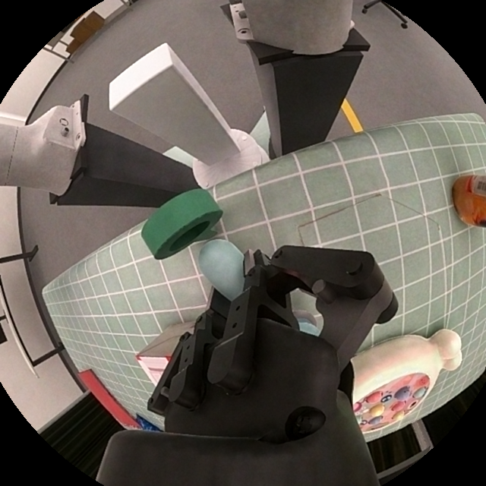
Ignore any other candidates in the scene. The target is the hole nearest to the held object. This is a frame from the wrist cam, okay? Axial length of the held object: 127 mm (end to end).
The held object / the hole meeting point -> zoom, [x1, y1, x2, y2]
[130, 200, 250, 320]
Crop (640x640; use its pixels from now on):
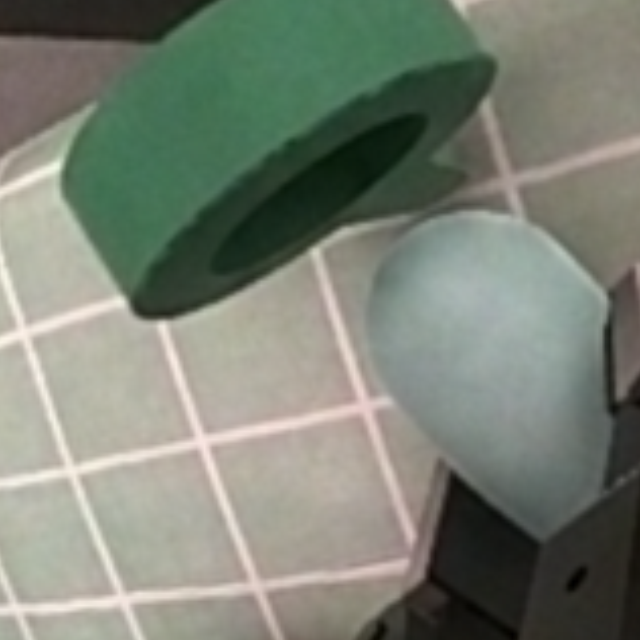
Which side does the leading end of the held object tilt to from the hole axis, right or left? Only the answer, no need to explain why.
Left
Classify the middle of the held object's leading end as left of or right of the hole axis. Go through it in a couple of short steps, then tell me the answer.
Leading end at (401, 239), hole at (320, 196)
Gap along the axis ≈ 11.0 mm
Pushed straight in, it lands at (357, 177)
Its miss has a component of 41.0 px right
Scale that way ≈ 7.13 px/mm
Offset = 41.0 / 7.13 = 5.8 mm
So: Right
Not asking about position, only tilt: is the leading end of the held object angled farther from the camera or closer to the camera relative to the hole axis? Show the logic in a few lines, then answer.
If it were straight, the held object would be seen about 82° from end-on
It's seen about 78° from end-on
Its tail end leans 82 - 78 = 4° closer to the camera, so its leading end points farther from the camera
So: Farther
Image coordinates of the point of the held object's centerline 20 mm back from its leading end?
(495, 347)
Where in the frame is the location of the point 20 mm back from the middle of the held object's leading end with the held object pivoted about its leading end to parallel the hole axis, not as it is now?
(485, 355)
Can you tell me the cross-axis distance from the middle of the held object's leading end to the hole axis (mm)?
7.0
